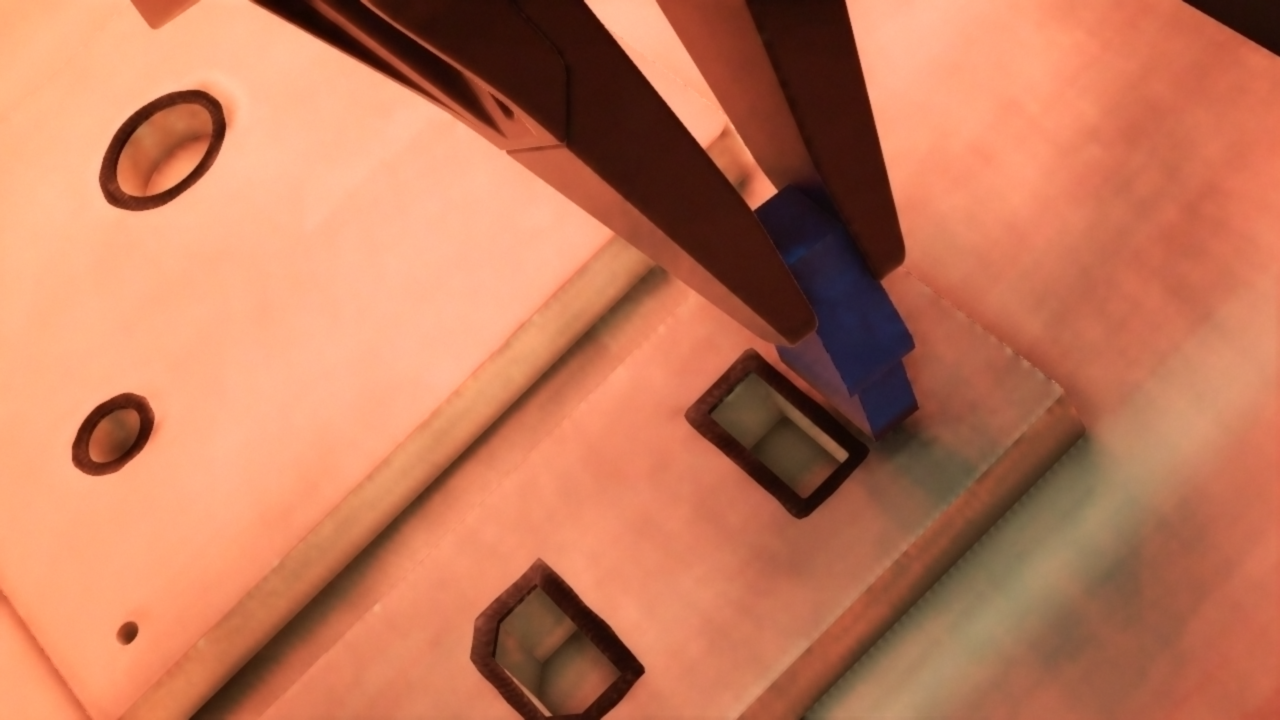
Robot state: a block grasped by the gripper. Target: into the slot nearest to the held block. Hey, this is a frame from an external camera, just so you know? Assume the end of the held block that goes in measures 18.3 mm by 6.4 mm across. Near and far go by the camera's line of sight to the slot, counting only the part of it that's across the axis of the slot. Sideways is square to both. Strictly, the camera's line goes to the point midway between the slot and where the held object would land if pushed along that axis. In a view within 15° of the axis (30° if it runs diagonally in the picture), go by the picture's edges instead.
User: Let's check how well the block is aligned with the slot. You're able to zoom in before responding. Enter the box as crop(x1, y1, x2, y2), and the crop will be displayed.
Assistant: crop(680, 170, 1140, 630)
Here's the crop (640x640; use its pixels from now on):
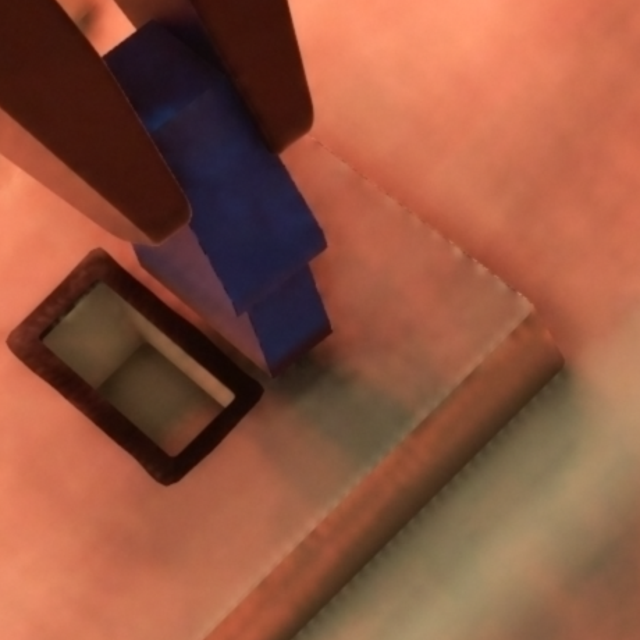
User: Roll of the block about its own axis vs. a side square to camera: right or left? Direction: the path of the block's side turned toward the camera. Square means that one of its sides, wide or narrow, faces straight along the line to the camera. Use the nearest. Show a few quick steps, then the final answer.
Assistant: Across its lower end, its midline runs from [205, 321] to [264, 275]
Square to the camera, that would run from [198, 312] to [271, 284]
So it's rolled about 22° right
So: Right
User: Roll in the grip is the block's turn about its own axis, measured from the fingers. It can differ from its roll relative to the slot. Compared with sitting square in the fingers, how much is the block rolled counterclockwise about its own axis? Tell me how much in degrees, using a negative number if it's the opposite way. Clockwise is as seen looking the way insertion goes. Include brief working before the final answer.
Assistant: Across its lower end, its midline runs from [205, 321] to [264, 275]
Square in the fingers, that would run from [205, 321] to [265, 275]
So it's rolled about 1° counterclockwise
So: 1
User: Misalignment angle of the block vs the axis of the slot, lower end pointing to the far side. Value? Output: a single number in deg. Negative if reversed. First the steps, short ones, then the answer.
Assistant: If it were straight, the block would be seen about 38° from end-on
It's seen about 42° from end-on
Its top leans 42 - 38 = 4° to the far side, so its lower end points to the near side
So: -4
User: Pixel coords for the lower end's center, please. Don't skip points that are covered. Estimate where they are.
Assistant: [235, 298]
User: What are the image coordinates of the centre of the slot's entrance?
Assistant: [134, 366]
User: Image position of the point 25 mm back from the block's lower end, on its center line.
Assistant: [155, 93]
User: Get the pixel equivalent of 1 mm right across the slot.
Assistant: 11.9
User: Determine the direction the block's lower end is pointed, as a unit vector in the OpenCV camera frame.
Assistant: [0.30, 0.64, 0.71]
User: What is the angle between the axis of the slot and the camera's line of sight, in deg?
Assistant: 38 deg
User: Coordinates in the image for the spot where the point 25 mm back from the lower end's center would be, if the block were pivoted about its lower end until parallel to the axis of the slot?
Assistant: [118, 132]
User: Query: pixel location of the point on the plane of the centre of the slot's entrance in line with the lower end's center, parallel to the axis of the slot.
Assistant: [255, 326]
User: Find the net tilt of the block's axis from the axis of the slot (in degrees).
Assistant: 10 deg
